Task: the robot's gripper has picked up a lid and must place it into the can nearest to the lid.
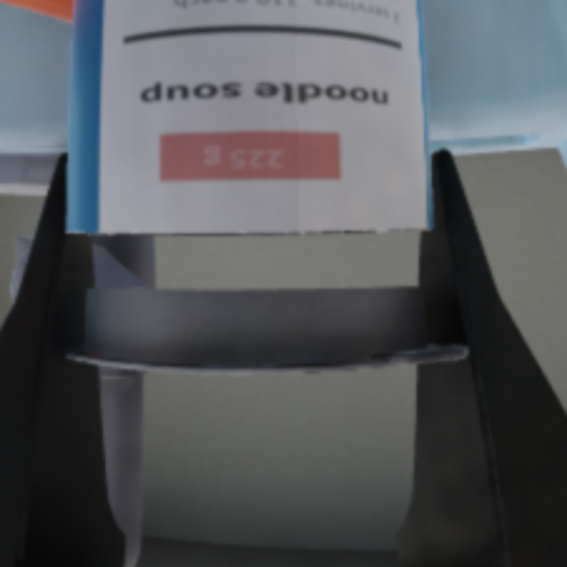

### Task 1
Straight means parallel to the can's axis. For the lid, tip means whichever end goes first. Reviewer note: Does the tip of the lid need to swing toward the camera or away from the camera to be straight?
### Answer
The tip needs to swing 5.1° toward the camera.
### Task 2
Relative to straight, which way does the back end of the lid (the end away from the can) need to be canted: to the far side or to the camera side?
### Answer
Far side
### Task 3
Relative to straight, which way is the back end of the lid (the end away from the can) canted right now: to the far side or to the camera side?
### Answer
Camera side
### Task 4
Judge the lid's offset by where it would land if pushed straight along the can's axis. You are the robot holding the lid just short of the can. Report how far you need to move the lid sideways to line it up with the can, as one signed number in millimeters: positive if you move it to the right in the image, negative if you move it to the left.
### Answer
-1 mm
